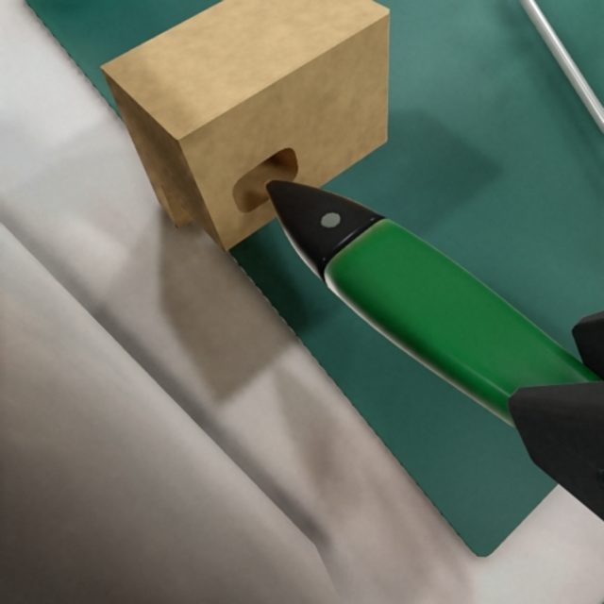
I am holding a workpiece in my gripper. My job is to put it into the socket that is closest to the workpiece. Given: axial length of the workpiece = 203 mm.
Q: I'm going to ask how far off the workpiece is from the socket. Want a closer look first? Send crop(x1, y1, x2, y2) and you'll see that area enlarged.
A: crop(160, 40, 460, 340)
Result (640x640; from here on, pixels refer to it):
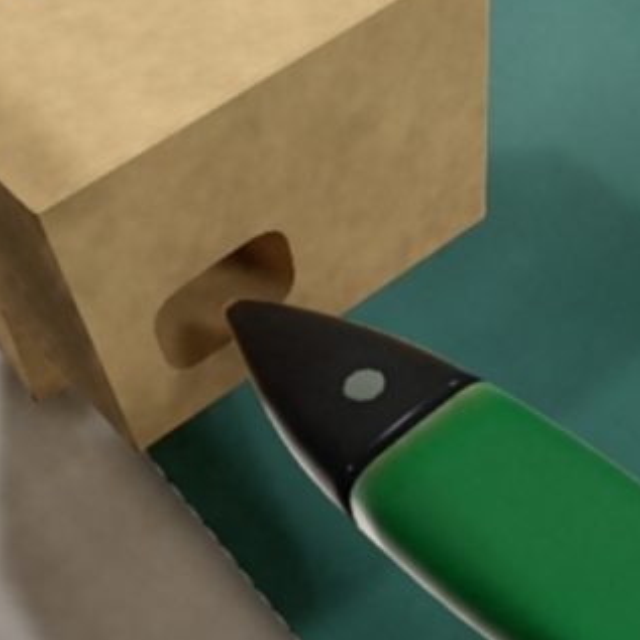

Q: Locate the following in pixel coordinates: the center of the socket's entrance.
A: [227, 301]

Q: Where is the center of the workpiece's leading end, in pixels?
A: [231, 310]

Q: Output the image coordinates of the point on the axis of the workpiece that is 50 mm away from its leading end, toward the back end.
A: [503, 515]

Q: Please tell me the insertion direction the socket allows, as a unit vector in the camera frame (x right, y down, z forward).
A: [-0.61, -0.63, 0.48]

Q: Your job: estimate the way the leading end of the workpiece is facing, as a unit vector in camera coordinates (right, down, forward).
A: [-0.60, -0.56, 0.57]

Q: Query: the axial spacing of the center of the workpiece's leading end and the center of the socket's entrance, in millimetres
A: 1.4 mm

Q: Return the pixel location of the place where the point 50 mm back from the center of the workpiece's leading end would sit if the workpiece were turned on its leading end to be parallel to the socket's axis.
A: [501, 550]

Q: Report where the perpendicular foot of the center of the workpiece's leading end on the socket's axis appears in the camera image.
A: [233, 307]

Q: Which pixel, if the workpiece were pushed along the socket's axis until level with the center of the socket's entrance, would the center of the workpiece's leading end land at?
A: [224, 305]

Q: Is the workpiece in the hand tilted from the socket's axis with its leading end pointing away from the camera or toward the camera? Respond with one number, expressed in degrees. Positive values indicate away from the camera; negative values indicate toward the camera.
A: 6

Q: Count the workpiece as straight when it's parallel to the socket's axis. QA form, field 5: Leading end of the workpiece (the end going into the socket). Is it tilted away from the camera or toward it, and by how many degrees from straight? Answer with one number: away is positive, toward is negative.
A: 6°

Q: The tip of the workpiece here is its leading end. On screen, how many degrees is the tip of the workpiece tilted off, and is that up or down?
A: 3°, down
